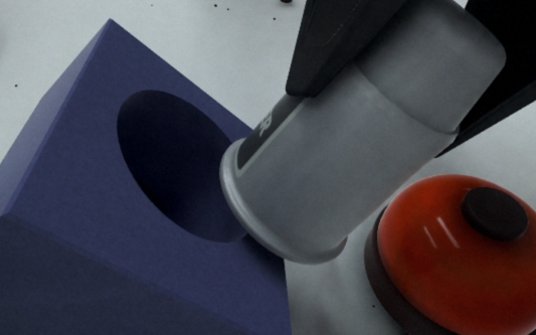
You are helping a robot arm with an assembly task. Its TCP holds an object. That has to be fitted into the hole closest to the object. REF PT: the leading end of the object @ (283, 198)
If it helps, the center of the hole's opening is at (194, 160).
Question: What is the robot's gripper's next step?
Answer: Tilt the object's tail end 10° toward the bottom of the picture and 9° to the far side, pivoting on its leading end. Move the object 24.6 mm toward the top of the picture and 17.4 mm to the near side. Then slide it straight in.
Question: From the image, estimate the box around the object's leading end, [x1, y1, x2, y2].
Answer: [217, 141, 342, 267]
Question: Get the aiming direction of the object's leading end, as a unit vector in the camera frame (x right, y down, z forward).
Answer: [-0.53, 0.66, 0.53]
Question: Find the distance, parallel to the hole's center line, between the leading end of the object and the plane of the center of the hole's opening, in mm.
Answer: 6.7 mm
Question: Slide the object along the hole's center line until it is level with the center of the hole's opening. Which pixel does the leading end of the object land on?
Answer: (267, 209)
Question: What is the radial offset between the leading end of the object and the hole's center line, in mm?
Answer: 30.1
